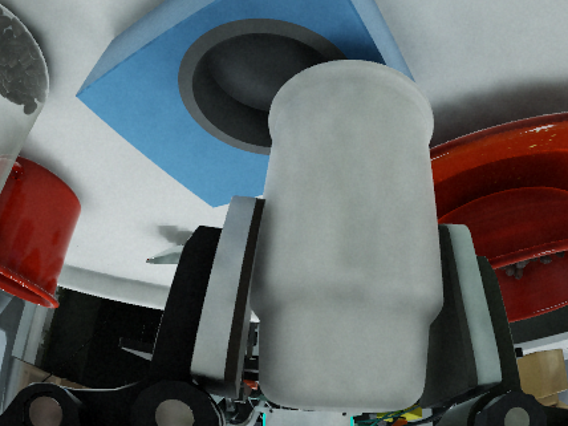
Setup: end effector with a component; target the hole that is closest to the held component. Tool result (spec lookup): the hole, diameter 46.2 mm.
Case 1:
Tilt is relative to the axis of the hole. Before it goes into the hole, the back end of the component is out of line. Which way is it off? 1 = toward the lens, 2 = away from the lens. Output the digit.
1
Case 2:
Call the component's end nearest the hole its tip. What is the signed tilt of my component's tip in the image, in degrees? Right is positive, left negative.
2.5°
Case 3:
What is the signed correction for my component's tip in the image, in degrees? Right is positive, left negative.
-2.5°
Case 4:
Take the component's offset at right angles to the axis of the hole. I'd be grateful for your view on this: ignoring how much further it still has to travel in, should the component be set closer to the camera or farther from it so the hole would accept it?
farther
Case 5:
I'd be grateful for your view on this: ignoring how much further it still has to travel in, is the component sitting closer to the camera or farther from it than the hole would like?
closer
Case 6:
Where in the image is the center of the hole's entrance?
(267, 98)
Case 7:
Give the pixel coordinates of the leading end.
(351, 124)
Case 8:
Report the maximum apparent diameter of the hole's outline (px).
154
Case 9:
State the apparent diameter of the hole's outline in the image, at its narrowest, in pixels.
112
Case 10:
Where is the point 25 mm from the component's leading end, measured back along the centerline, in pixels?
(348, 201)
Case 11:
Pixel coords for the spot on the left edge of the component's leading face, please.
(270, 115)
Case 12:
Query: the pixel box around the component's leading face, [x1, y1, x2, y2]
[270, 57, 432, 175]
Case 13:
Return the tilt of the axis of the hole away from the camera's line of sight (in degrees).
44.5
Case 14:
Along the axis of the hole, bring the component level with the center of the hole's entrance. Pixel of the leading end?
(350, 98)
